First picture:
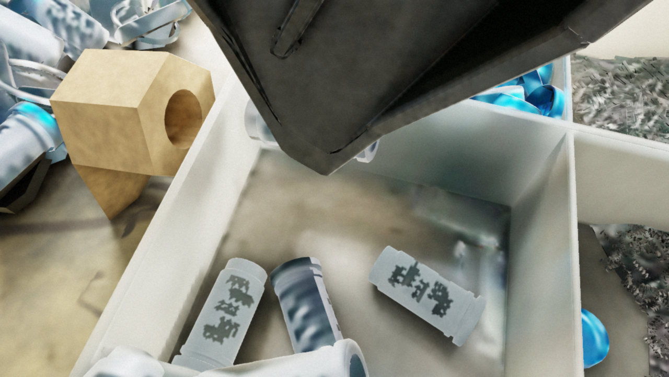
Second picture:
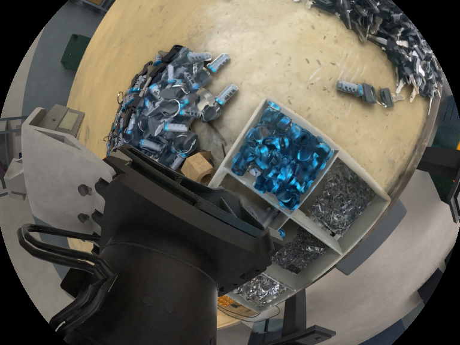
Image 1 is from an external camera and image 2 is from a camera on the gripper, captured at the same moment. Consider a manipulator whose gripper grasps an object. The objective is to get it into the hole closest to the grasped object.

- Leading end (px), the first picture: (255, 116)
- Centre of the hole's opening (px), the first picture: (184, 119)
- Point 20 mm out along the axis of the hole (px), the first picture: (252, 126)
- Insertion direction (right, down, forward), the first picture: [-0.93, -0.13, 0.33]
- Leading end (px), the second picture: (217, 189)
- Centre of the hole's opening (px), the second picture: (205, 178)
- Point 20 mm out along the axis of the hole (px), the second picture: (216, 191)
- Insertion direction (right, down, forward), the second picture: [-0.65, -0.65, 0.38]
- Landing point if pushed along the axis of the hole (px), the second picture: (206, 176)
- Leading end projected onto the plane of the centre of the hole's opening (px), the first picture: (187, 110)
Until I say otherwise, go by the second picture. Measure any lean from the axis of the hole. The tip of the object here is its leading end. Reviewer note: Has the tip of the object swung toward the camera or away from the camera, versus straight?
The tip has swung 2° toward the camera.
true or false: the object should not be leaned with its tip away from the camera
false
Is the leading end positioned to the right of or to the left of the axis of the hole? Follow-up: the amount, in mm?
Right, 1.9 mm
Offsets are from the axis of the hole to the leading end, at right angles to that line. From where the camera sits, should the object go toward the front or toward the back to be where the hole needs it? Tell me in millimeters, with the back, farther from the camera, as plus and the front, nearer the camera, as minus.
+2.0 mm
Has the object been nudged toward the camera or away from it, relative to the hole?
Toward it
